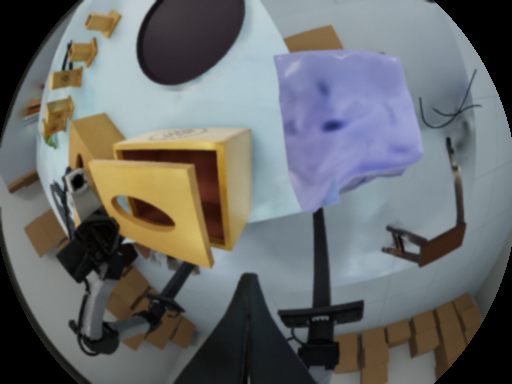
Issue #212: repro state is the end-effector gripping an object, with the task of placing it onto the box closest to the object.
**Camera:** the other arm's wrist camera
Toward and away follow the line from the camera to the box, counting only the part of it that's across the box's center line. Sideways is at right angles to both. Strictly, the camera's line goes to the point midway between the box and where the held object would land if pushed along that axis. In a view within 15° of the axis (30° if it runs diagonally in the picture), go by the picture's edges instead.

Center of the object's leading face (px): (143, 208)
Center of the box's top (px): (161, 195)
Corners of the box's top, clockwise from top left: (111, 144), (224, 141), (231, 252), (133, 223)
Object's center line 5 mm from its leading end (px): (140, 211)
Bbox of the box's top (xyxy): [111, 141, 231, 252]
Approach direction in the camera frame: [0.24, -0.44, 0.86]
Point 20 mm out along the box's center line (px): (150, 204)
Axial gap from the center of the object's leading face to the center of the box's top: 30.1 mm
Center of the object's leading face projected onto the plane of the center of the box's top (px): (161, 195)
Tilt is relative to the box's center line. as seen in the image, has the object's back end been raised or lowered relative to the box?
it's been lowered.
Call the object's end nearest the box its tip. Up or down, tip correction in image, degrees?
Down 3.8°
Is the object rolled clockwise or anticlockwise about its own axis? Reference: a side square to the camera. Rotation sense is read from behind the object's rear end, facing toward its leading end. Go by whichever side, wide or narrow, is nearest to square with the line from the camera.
Clockwise
